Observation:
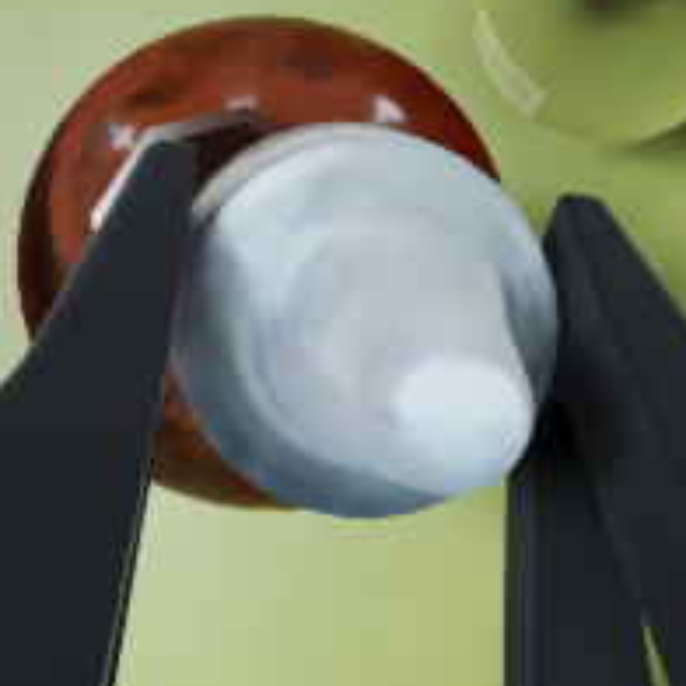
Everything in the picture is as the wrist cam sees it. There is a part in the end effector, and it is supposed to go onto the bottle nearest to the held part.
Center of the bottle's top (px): [224, 238]
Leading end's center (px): [339, 299]
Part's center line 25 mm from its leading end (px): [379, 341]
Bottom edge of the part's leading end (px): [336, 473]
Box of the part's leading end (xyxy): [162, 123, 512, 472]
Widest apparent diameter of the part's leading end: 355 px
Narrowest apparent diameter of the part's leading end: 347 px
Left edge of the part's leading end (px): [160, 302]
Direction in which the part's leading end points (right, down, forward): [-0.10, 0.00, 0.99]
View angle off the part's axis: 8.7°

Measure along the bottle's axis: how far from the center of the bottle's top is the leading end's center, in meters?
Hard to tell from nearly end-on: about 0.000 to 0.016 m. A side view would settle it.
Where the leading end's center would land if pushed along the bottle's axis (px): [343, 302]

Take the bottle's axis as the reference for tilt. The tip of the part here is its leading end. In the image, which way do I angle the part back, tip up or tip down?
Tip down

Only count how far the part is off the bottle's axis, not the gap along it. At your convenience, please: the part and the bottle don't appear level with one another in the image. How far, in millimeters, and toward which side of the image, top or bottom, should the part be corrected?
Toward the top, 5 mm

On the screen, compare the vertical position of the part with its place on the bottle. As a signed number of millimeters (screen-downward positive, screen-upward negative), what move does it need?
-5 mm

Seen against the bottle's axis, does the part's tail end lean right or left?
Right

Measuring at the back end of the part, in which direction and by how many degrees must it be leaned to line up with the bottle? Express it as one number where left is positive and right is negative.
+9.5°
